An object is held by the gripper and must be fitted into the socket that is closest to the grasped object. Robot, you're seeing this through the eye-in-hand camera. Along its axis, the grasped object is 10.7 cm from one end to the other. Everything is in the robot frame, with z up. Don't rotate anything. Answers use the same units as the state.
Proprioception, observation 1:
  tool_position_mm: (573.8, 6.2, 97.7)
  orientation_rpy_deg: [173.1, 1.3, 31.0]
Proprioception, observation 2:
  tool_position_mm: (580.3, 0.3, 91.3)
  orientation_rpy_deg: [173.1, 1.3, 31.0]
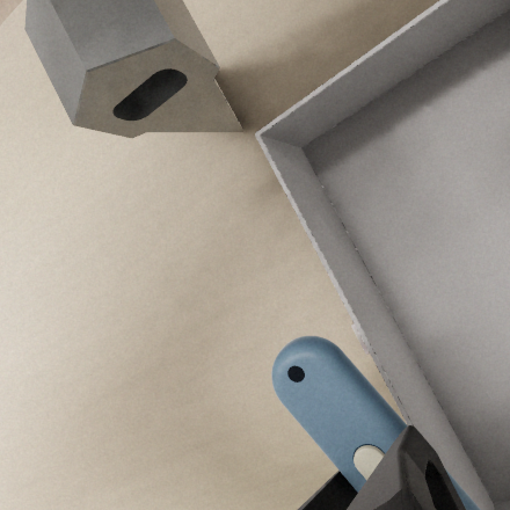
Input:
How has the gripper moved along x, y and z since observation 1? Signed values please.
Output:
(6.5, -5.9, -6.4)
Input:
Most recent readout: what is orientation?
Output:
[173.1, 1.3, 31.0]
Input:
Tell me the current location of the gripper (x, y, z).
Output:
(580.3, 0.3, 91.3)
